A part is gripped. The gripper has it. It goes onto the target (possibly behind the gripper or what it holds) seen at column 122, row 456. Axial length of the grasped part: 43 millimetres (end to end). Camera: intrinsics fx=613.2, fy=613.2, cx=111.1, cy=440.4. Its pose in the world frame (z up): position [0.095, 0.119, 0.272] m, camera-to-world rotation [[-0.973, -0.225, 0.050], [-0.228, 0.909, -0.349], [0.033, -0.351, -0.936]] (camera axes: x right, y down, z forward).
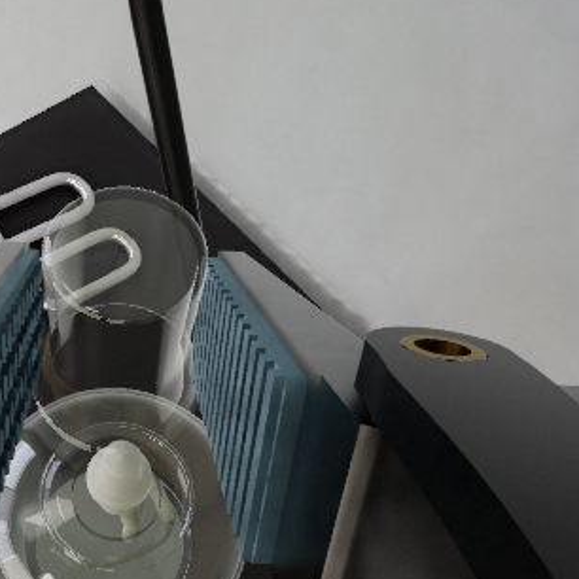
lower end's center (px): (117, 377)
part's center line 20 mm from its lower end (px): (120, 324)
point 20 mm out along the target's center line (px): (127, 426)
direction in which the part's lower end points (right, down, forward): [-0.02, 0.36, 0.93]
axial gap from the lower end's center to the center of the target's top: 31.3 mm
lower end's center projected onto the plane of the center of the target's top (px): (112, 432)
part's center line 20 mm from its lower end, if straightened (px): (122, 325)
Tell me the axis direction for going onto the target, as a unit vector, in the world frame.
[0.00, 0.00, -1.00]
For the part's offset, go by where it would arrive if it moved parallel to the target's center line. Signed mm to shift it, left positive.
-3.3 mm
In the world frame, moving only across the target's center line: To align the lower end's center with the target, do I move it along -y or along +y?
+y
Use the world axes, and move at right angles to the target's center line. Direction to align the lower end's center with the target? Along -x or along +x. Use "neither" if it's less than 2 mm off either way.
-x
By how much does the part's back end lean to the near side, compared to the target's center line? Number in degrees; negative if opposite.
-0.6
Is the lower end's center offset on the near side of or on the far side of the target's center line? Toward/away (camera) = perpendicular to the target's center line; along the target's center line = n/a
far side
